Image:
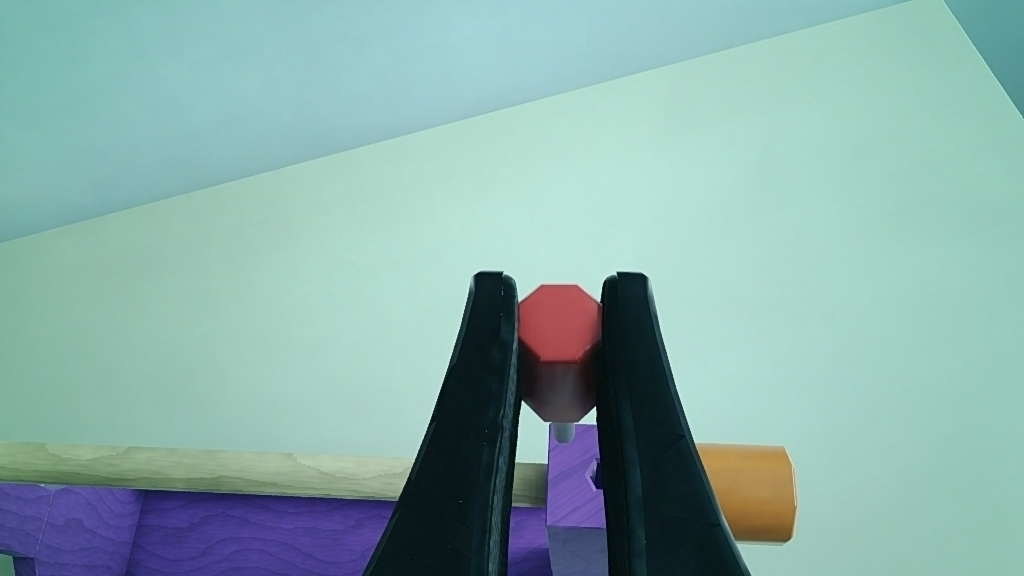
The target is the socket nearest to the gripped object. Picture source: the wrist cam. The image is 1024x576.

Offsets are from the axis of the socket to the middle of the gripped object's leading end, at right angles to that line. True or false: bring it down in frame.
True
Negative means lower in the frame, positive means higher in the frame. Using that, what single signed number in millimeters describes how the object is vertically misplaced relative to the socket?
+2.3 mm
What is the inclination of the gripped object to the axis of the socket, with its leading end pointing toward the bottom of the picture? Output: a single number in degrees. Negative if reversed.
5
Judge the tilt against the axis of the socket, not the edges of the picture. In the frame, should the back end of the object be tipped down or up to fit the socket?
down
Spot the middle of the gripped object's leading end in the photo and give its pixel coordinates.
x=564, y=438
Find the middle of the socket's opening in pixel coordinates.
x=604, y=475
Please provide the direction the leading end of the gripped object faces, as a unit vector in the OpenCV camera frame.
[0.07, 0.50, 0.86]
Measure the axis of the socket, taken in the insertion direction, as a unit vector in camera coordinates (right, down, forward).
[0.06, 0.43, 0.90]
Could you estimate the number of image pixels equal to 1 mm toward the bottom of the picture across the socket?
4.8
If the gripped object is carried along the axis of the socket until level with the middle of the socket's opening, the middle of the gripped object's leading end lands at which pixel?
x=564, y=465
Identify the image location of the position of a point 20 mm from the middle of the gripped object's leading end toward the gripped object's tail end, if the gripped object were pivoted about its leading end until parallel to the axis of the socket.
x=563, y=406
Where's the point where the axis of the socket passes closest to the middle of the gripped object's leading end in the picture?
x=608, y=449
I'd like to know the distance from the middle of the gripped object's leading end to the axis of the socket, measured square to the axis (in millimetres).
8.6 mm
